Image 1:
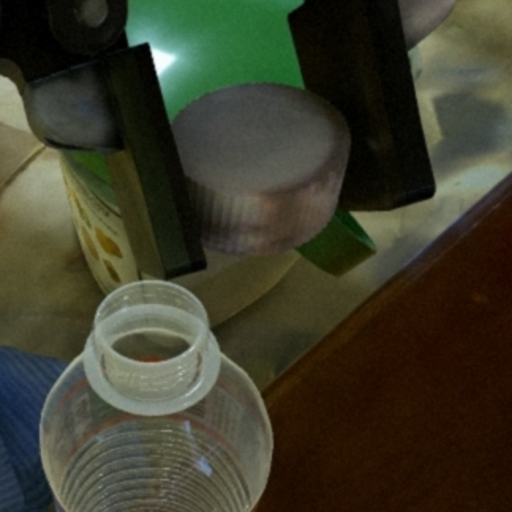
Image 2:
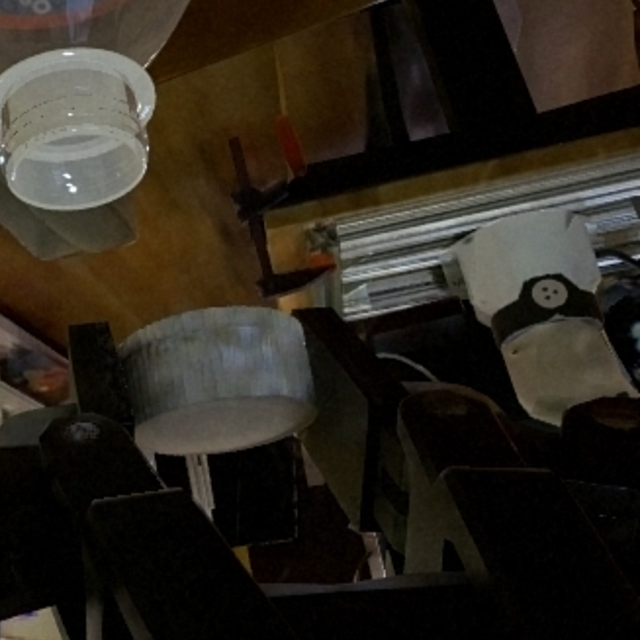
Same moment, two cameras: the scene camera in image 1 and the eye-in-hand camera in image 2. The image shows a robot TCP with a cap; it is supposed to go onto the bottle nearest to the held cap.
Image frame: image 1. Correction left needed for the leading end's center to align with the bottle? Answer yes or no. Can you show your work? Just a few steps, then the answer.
Leading end at [246, 196], bottle at [150, 322]
Gap along the axis ≈ 34.0 mm
Pushed straight on, it lands at [230, 306]
Its miss has a component of 79.7 px right
Scale that way ≈ 4.66 px/mm
Offset = 79.7 / 4.66 = 17.1 mm
Answer: Yes
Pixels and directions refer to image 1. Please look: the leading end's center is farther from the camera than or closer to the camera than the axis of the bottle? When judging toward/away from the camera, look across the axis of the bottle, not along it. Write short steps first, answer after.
Image 1: leading end at [246, 196], bottle at [150, 322]
Image 2: leading end at [207, 344], bottle at [76, 173]
Let g be the gap along the axis, d the offset away from image 1's camera, and s the offset to the right in image 1
s ≈ 17.1 mm
In image 1 it looks 23.3 mm out along the axis: 0.59 g + 0.81 d - 0.07 s = 23.3
In image 2 it looks 30.5 mm out along the axis: 0.84 g - 0.47 d + 0.28 s = 30.5
Solving: g = 33.8 mm, d = 5.6 mm
Answer: Farther
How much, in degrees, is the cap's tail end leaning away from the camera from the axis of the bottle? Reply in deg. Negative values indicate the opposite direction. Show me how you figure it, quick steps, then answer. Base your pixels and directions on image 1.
If it were straight, the cap would be seen about 46° from end-on
It's seen about 45° from end-on
Its tail end leans 46 - 45 = 1° closer to the camera, so its leading end points farther from the camera
Answer: -1
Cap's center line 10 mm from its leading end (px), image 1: [252, 155]
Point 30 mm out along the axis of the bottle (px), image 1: [149, 231]
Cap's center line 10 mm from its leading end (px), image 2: [217, 401]
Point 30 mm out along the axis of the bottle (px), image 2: [96, 326]
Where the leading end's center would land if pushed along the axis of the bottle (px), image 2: [175, 171]
